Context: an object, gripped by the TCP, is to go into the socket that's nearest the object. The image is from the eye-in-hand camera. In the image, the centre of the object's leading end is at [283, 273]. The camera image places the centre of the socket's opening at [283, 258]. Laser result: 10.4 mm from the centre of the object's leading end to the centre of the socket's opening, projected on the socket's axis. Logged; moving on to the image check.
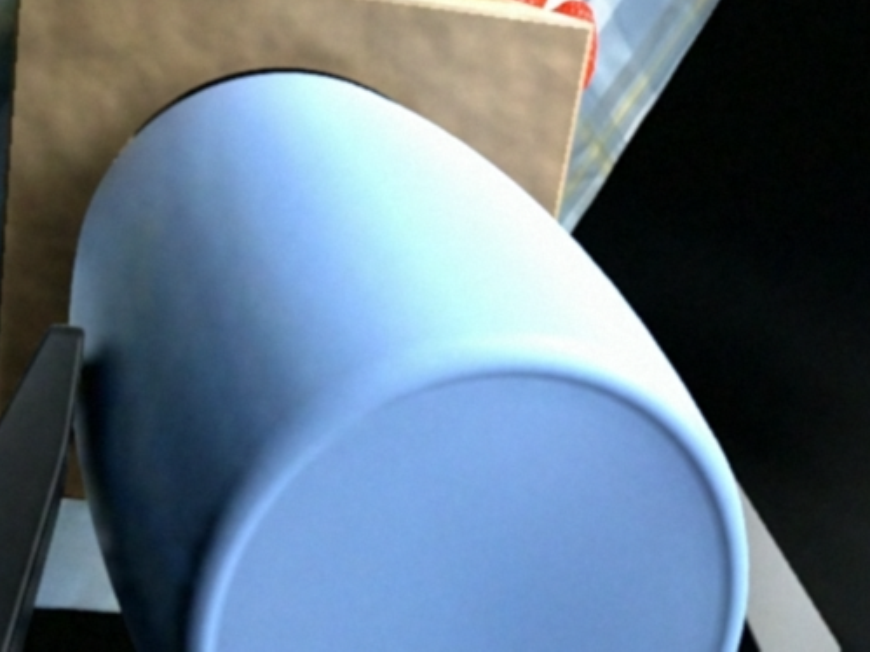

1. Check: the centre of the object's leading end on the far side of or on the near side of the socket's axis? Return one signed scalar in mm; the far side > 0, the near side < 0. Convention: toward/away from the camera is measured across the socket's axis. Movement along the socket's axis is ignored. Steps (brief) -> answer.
Leading end at [283, 273], socket at [283, 258]
Gap along the axis ≈ 10.4 mm
Pushed straight in, it lands at [284, 256]
Its miss has a component of 2.5 px to the near side
Scale that way ≈ 4.74 px/mm
Offset = 2.5 / 4.74 = 0.5 mm
So: -0.5

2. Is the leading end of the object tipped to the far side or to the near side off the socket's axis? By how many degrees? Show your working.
Leading end at [283, 273]
50 mm back along its center line: [340, 374]
If it were straight, that would be at [277, 397]
The difference has a component of 22.8 px to the near side
At about 6.64 px/mm, that's 22.8 / 6.64 = 3.4 mm
Its tail end leans asin(3.4 / 50) = 4° that way, so its leading end points to the far side
So: far side, 4 deg

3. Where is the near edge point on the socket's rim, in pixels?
[293, 67]

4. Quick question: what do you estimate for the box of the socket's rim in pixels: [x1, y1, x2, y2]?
[89, 68, 472, 433]

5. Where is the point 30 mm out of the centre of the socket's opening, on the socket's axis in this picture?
[280, 316]

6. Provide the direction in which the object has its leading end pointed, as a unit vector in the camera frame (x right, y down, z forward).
[-0.22, -0.15, 0.96]

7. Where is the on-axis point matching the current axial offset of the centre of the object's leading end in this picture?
[282, 276]

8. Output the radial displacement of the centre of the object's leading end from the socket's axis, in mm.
0.5 mm
